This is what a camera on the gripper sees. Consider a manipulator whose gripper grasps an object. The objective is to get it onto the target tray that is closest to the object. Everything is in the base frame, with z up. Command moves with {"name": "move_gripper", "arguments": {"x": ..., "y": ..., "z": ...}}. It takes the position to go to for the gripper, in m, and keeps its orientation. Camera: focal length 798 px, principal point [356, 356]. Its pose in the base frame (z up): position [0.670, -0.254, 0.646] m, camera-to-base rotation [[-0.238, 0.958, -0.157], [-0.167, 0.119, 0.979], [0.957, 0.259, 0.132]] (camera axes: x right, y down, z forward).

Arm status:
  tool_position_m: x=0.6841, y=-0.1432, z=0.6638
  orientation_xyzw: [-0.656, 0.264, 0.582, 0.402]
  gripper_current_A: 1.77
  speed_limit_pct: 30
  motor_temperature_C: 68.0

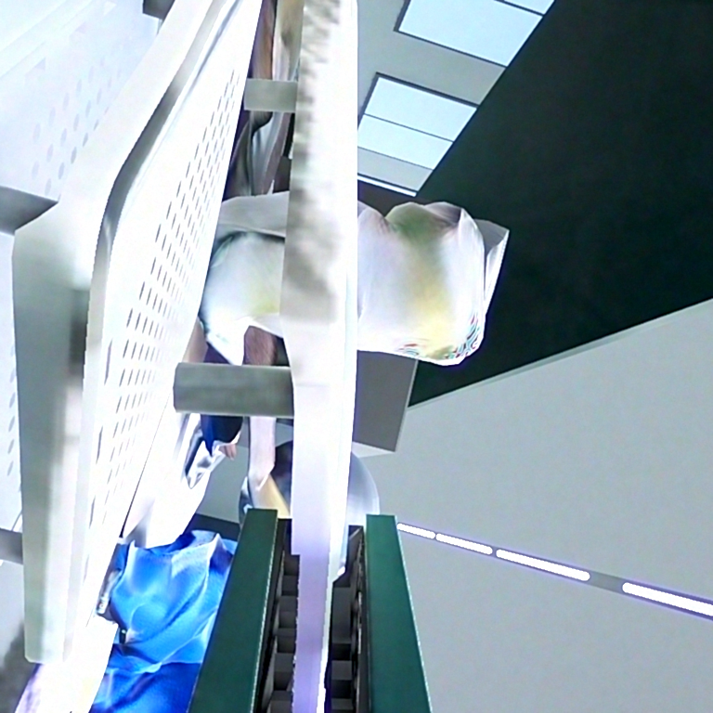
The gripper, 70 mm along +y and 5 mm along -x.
{"name": "move_gripper", "arguments": {"x": 0.6791, "y": -0.0732, "z": 0.6638}}
